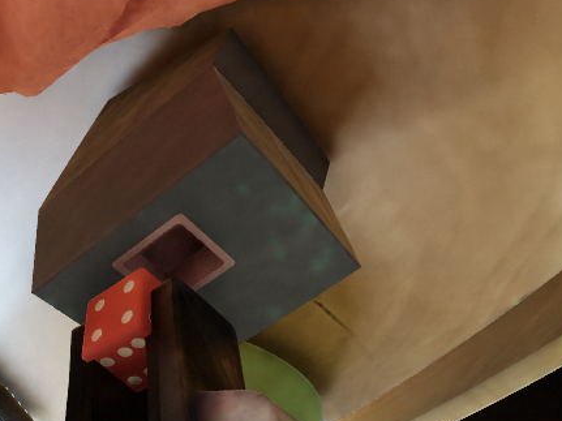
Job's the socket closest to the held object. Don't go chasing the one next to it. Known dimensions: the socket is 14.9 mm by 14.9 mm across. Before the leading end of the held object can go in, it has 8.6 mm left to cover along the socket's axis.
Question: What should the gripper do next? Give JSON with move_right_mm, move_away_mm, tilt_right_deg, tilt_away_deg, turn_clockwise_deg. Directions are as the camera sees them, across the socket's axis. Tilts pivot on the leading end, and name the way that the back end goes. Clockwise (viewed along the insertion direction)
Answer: {"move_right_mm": 7.8, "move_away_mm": -1.1, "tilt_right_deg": 6, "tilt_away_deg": 0, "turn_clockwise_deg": 0}
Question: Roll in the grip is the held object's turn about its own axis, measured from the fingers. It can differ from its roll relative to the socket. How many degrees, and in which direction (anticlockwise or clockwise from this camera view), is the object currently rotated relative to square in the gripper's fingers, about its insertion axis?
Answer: 4°, anticlockwise
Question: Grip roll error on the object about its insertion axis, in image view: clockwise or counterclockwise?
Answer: counterclockwise
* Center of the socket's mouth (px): (174, 263)
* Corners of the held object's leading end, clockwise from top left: (86, 300), (141, 264), (192, 306), (137, 338)
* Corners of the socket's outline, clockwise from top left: (121, 264), (179, 222), (225, 263), (169, 301)
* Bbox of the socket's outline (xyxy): [121, 222, 225, 301]
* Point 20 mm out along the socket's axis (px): (187, 339)
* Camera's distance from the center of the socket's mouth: 12.2 cm
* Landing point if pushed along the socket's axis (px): (136, 273)
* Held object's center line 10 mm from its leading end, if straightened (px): (143, 343)
